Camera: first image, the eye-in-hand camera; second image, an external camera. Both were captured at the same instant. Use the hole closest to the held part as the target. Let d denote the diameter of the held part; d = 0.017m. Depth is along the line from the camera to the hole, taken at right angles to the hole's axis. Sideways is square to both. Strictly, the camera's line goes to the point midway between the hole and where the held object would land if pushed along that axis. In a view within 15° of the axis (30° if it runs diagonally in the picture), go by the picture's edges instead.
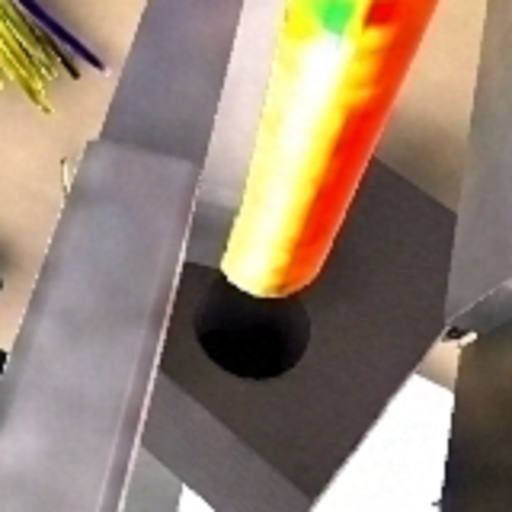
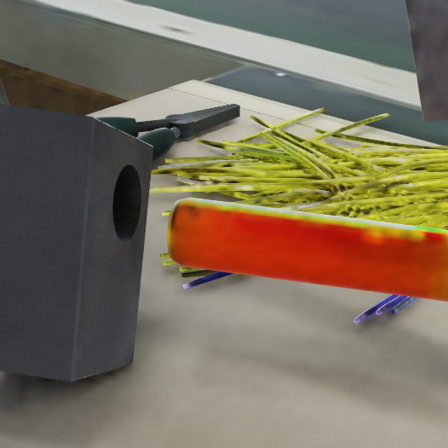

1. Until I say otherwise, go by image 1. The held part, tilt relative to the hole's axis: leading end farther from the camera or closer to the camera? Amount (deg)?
Farther, 1°

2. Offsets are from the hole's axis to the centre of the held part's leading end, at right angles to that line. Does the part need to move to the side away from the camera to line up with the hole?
No
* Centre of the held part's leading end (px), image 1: [265, 252]
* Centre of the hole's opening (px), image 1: [252, 323]
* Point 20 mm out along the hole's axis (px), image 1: [275, 259]
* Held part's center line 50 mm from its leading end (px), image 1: [339, 37]
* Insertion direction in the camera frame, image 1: [-0.10, 0.63, 0.77]
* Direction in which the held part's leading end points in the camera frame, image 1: [-0.10, 0.61, 0.78]
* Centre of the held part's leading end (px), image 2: [177, 231]
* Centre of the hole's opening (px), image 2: [127, 203]
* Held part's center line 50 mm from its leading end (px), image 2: [374, 256]
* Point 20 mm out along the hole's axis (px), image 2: [206, 215]
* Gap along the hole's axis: 11.9 mm
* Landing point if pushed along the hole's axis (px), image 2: [131, 224]
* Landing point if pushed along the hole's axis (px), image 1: [252, 289]
